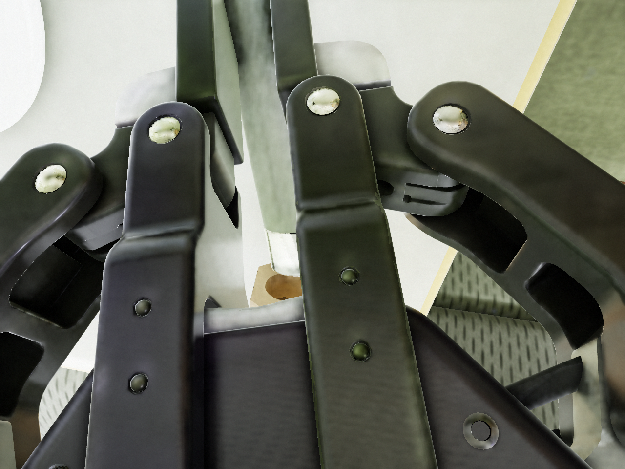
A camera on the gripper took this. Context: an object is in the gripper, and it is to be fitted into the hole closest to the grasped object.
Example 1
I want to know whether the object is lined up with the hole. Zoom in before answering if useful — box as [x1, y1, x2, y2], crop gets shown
[130, 80, 410, 360]
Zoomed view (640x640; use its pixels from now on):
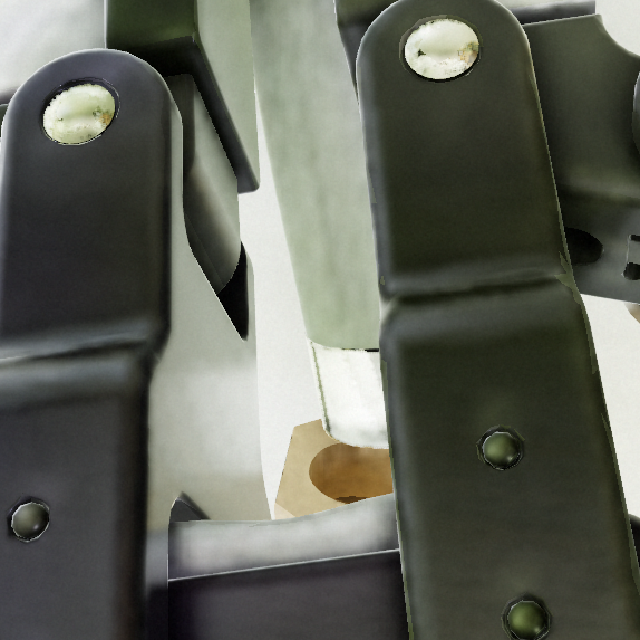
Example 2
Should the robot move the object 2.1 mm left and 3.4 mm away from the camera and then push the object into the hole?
No. Swing the object's rear end 10° right and 14° towards the camera, pivoting on its leading end. Then make that move, and push it straight in.
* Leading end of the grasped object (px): [383, 430]
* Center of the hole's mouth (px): [366, 474]
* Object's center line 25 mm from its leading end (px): [355, 272]
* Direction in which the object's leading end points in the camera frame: [0.12, 0.81, 0.57]
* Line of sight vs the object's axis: 52°
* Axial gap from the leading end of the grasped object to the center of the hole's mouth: 15.4 mm
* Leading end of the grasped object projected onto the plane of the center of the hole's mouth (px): [379, 494]
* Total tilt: 17°
